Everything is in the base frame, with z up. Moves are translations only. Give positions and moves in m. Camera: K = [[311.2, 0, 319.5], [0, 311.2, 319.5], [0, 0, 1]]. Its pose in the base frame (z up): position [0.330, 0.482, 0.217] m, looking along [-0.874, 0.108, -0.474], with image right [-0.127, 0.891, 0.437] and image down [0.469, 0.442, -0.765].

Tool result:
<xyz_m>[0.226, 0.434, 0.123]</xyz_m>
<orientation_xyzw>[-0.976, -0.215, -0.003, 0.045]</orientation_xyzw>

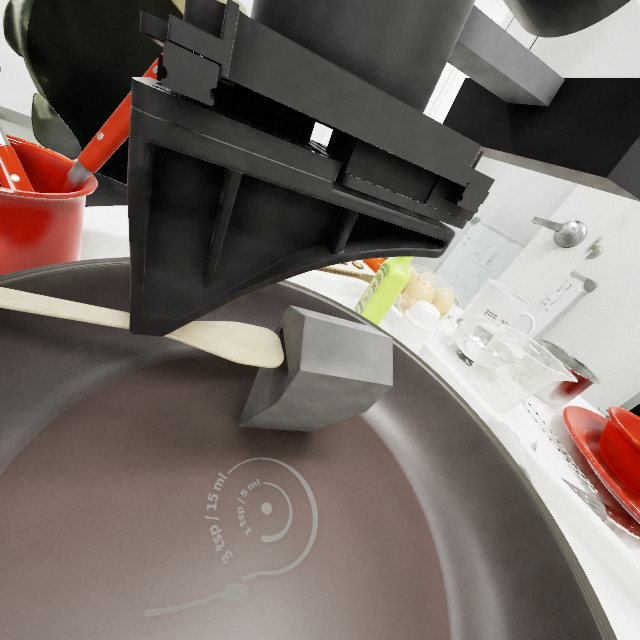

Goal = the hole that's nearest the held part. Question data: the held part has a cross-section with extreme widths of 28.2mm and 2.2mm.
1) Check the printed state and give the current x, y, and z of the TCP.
[0.226, 0.434, 0.123]
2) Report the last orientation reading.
[-0.976, -0.215, -0.003, 0.045]
